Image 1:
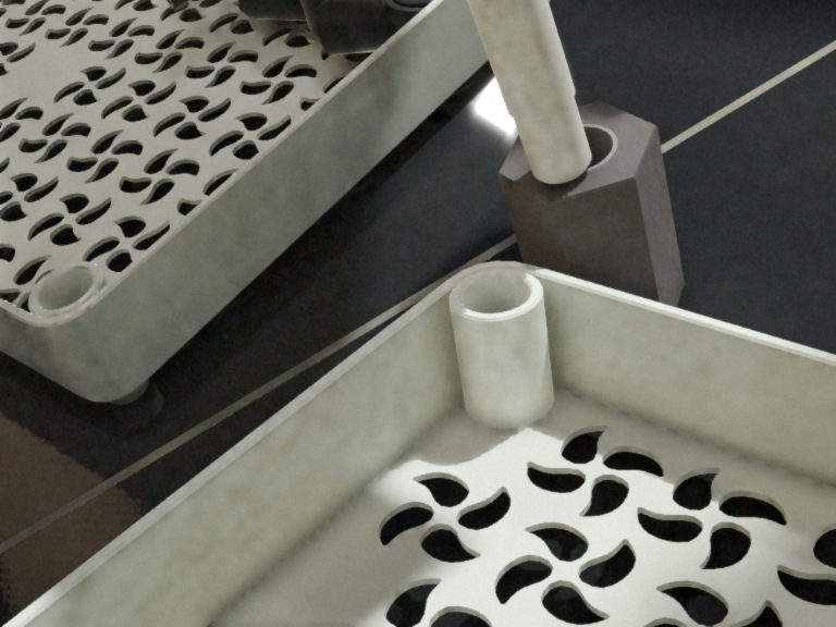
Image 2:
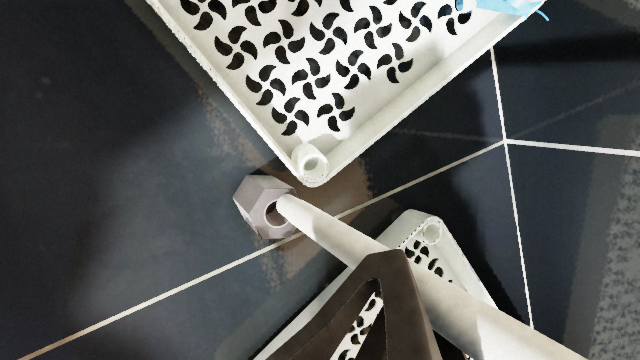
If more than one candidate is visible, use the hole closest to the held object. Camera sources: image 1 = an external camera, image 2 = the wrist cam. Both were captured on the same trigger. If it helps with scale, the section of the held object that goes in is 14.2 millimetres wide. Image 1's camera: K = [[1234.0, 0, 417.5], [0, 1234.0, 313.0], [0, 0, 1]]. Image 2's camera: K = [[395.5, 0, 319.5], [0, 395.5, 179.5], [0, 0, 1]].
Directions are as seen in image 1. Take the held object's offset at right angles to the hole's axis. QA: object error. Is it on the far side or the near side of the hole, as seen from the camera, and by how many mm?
Near side, 6.1 mm
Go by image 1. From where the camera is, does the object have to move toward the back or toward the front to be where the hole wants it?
back
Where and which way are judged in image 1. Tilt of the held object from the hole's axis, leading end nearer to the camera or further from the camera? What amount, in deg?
nearer, 1°
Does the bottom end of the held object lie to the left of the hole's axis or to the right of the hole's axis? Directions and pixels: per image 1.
left
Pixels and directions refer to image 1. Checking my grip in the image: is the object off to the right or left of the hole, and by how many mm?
Left, 3.6 mm
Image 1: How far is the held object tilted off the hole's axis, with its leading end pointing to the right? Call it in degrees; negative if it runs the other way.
4
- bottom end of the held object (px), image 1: [563, 166]
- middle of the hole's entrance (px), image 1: [576, 148]
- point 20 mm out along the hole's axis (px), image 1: [558, 70]
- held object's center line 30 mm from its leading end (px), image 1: [523, 47]
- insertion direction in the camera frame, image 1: [0.27, 0.71, 0.66]
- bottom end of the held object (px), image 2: [285, 204]
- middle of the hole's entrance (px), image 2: [278, 213]
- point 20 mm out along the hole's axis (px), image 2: [289, 222]
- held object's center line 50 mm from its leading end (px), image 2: [325, 229]
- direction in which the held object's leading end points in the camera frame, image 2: [-0.45, -0.19, 0.87]
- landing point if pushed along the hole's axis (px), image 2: [285, 203]
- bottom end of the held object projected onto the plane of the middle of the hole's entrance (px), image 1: [563, 169]
